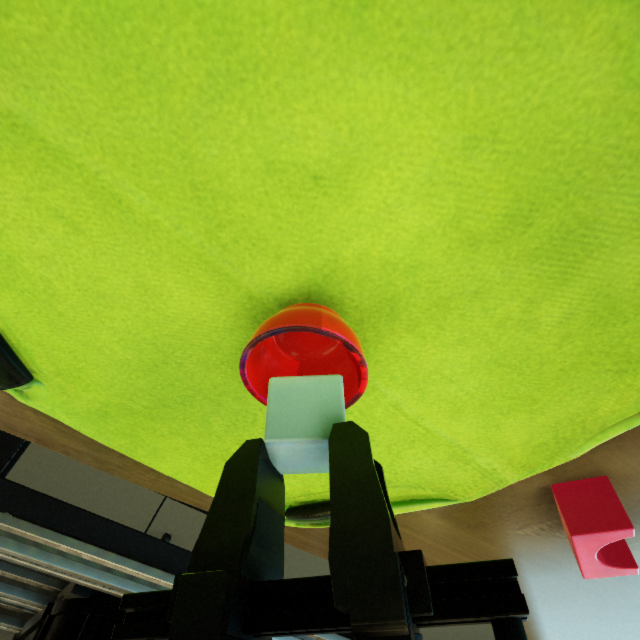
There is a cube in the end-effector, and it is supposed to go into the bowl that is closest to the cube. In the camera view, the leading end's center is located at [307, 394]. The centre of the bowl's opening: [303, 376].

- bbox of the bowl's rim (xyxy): [245, 332, 361, 414]
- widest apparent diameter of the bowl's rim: 116 px
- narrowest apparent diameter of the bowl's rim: 81 px
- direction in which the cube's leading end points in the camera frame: [-0.02, -0.72, 0.69]
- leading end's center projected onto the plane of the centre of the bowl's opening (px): [309, 378]

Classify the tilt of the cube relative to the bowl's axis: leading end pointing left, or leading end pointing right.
left

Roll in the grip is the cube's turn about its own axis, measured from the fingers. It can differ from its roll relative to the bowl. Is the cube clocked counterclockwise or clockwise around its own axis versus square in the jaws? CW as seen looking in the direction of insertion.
clockwise

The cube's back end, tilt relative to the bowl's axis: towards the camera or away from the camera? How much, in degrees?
away, 7 degrees

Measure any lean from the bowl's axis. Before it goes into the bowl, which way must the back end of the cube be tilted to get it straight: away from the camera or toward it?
The back end must be tilted 7° toward the camera.

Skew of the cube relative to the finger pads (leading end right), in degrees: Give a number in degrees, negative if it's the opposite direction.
0

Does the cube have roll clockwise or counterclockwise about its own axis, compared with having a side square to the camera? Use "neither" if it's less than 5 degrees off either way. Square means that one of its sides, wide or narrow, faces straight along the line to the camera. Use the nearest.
neither
